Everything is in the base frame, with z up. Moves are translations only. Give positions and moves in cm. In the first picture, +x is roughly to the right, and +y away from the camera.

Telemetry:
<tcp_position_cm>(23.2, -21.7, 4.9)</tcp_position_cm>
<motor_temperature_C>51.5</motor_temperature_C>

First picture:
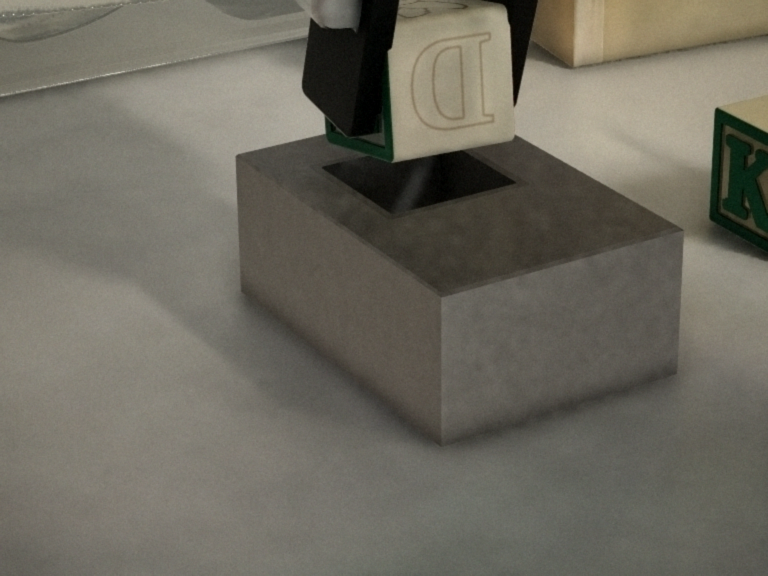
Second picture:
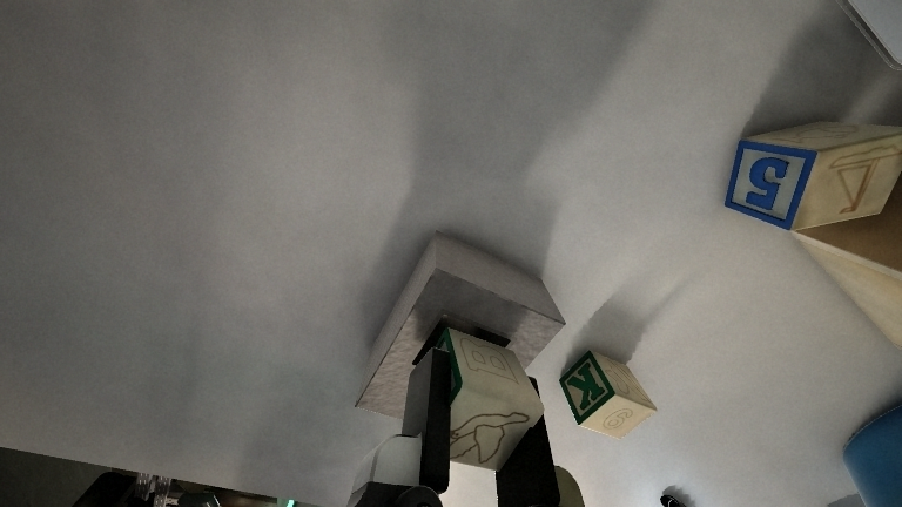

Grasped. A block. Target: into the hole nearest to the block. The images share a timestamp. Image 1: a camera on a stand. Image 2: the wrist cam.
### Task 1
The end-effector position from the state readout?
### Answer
(23.2, -21.7, 4.9)
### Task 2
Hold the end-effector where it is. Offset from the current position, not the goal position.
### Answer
(0.0, 0.0, 0.0)
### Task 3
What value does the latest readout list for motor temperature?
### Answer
51.5 C
